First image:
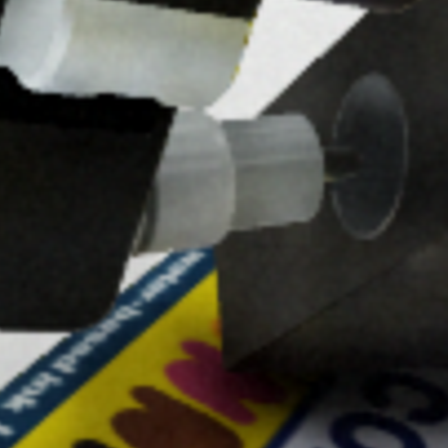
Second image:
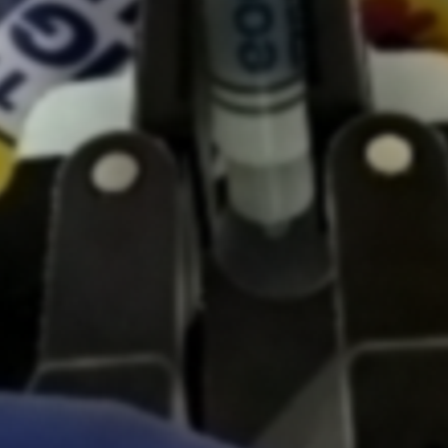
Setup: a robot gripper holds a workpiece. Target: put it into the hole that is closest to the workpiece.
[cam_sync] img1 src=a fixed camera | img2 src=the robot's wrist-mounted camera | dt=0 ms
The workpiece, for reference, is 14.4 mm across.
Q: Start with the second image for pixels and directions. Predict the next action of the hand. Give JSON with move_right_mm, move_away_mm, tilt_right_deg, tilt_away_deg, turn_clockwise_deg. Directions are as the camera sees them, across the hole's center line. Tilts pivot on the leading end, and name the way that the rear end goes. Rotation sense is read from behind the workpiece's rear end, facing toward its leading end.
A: {"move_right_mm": 0.4, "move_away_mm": -0.4, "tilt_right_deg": 6, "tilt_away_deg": -7, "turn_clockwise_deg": 0}
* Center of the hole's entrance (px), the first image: x=367, y=156
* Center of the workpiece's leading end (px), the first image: x=361, y=160
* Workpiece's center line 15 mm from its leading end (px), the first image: x=238, y=174
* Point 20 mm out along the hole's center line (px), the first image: x=197, y=144
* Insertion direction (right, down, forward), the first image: [0.85, 0.08, 0.52]
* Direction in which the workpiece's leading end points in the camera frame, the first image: [0.83, -0.07, 0.55]
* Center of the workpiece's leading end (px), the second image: x=276, y=233
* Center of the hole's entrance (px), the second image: x=278, y=239
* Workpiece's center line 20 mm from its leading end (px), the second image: x=264, y=120
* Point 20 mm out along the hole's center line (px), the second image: x=282, y=139
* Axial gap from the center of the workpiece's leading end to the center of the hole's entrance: 0.7 mm
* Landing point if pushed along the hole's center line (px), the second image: x=276, y=237
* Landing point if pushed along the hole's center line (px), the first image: x=367, y=161

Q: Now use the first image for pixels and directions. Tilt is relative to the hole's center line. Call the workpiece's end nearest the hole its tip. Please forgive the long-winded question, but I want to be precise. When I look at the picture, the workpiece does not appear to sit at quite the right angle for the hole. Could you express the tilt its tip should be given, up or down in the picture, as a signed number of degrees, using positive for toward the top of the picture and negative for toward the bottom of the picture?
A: -9°
